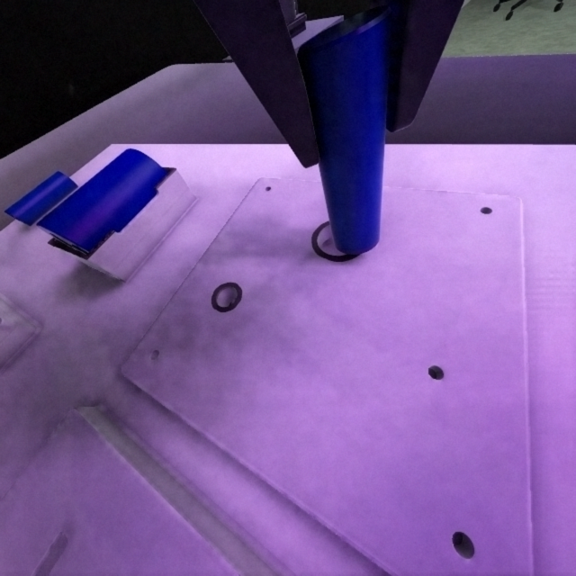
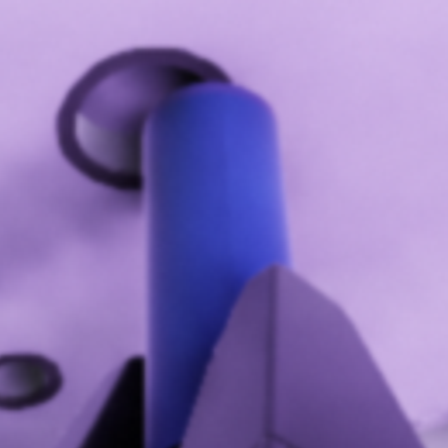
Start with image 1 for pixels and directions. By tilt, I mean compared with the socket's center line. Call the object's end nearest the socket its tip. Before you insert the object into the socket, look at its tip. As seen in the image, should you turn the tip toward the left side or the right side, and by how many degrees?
The left side, 6.7 degrees
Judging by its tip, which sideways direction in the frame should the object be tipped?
Left
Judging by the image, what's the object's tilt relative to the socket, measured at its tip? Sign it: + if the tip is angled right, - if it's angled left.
6.7°
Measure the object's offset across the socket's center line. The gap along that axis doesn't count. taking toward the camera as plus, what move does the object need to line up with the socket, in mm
-3.4 mm
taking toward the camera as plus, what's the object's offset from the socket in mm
+3.4 mm
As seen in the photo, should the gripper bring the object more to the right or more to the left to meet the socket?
It should bring it more to the left.
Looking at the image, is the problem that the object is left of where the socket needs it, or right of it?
It's right of it.
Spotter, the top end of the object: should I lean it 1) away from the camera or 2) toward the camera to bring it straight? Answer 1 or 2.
2
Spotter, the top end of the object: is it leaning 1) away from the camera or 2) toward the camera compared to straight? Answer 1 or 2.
1
